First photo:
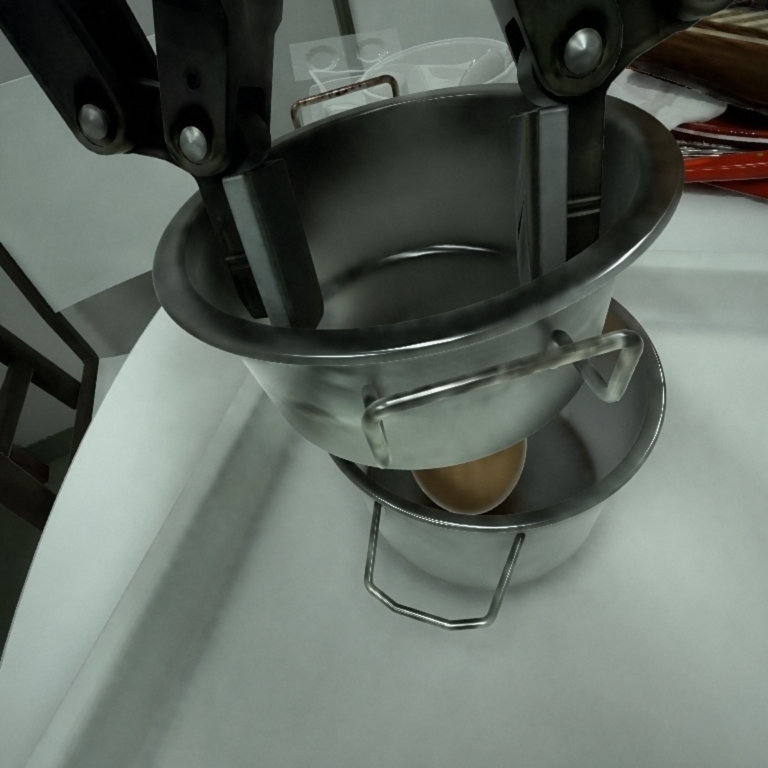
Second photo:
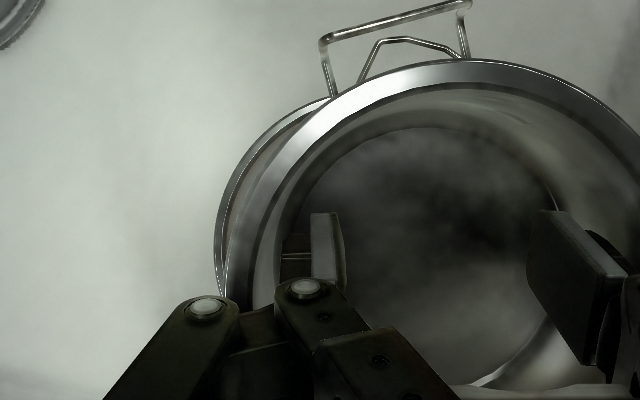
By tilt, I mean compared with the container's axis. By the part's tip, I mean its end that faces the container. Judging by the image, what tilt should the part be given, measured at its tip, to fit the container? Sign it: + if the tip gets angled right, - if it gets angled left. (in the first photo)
-3°
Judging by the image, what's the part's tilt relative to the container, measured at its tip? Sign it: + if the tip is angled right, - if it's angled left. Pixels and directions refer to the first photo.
3°
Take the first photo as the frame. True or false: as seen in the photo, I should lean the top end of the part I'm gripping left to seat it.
False
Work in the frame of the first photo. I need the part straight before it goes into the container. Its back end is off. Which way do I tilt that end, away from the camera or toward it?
Toward the camera.
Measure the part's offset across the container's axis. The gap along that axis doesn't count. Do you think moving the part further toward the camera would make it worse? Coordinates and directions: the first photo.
No
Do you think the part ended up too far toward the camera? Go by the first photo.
No
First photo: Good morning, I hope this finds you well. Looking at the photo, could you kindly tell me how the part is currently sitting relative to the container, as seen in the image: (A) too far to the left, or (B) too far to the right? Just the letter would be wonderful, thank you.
A
